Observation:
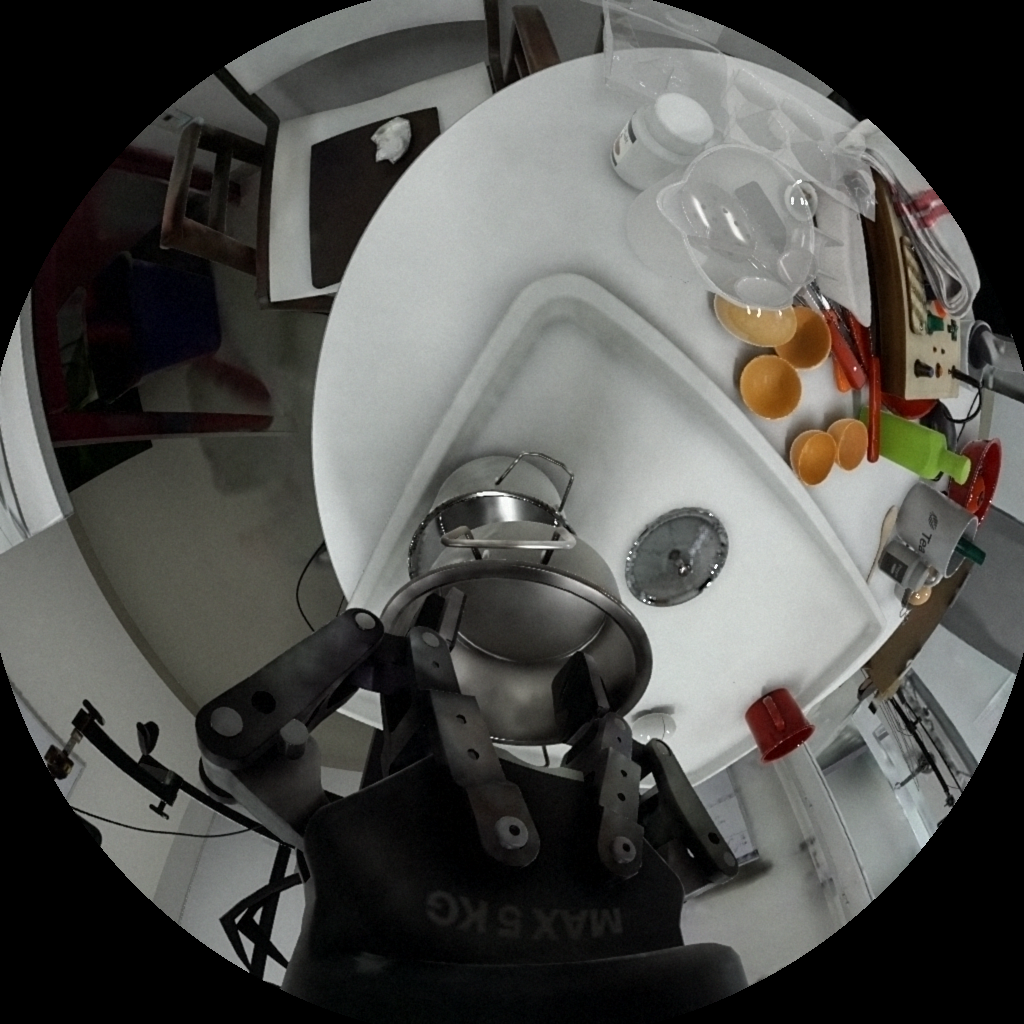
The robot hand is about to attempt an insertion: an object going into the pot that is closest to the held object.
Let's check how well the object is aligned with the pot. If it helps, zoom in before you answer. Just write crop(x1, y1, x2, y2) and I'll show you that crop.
crop(380, 360, 750, 730)
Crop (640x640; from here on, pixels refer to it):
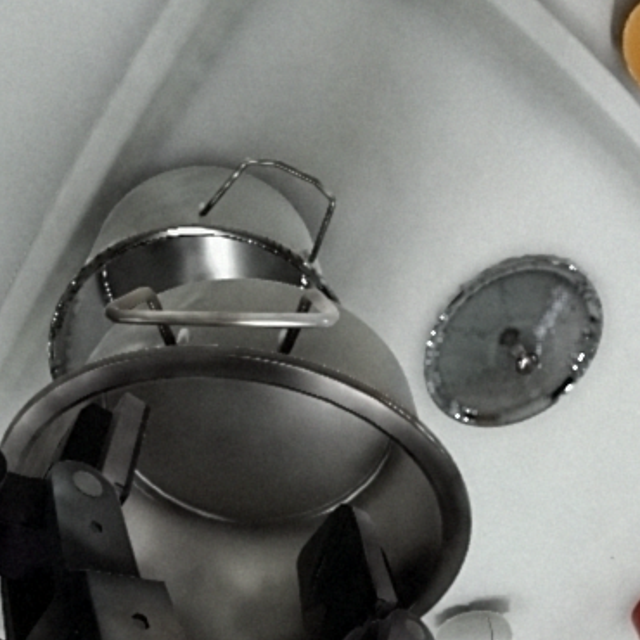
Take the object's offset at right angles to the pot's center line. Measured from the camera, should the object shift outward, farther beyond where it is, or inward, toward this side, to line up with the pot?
Outward
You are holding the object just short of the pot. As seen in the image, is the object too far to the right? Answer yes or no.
Yes
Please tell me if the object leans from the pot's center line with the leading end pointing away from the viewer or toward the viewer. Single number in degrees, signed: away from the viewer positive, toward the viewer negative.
1
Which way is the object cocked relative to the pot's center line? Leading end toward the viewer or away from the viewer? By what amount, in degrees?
away, 1°
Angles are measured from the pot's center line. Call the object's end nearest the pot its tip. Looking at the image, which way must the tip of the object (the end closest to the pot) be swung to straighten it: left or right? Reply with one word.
left
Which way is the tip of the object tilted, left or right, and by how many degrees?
Right, 8 degrees
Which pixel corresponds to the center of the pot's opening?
[198, 369]
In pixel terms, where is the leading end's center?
[246, 419]
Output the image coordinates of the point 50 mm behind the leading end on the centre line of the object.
[220, 572]
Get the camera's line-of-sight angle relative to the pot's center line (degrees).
36°
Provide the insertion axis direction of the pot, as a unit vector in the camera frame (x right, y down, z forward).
[-0.01, -0.44, 0.90]
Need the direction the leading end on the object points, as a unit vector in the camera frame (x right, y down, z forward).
[0.13, -0.42, 0.90]
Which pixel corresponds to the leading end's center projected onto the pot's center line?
[195, 442]
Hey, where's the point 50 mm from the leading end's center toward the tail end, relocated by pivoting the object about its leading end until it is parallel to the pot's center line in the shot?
[255, 576]
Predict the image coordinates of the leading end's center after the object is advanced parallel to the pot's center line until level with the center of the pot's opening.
[242, 347]
